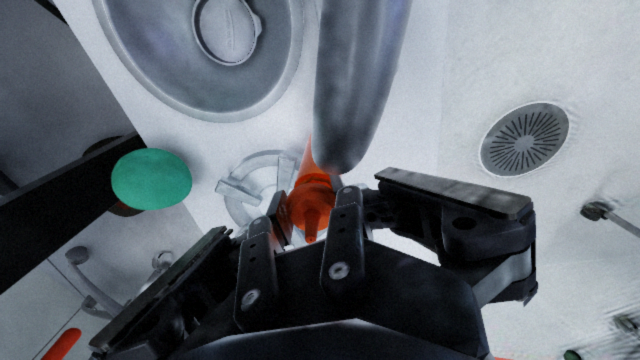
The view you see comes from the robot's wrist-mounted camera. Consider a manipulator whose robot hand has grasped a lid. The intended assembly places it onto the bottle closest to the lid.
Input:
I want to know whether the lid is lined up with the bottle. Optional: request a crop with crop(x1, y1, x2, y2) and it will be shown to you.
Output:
crop(260, 150, 360, 250)
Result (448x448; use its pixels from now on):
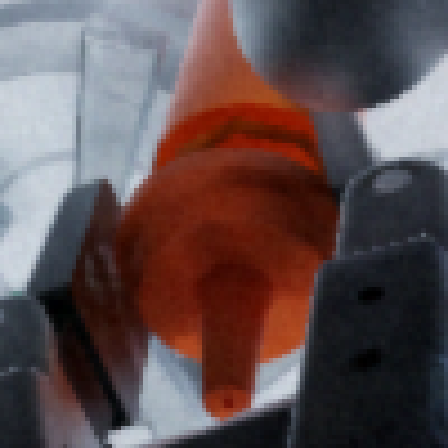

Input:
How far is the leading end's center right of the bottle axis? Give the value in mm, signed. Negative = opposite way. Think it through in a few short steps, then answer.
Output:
Leading end at (235, 242), bottle at (253, 205)
Gap along the axis ≈ 13.7 mm
Pushed straight on, it lands at (241, 189)
Its miss has a component of 13.9 px left
Scale that way ≈ 6.26 px/mm
Offset = 13.9 / 6.26 = 2.2 mm
So: -2.2

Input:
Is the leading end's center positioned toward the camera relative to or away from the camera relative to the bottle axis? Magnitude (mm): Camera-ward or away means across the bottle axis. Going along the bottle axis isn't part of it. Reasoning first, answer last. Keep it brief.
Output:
Leading end at (235, 242), bottle at (253, 205)
Gap along the axis ≈ 13.7 mm
Pushed straight on, it lands at (241, 189)
Its miss has a component of 14.1 px toward the camera
Scale that way ≈ 5.1 px/mm
Offset = 14.1 / 5.1 = 2.8 mm
So: 2.8 mm toward
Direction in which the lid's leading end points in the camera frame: [-0.04, -0.53, 0.85]
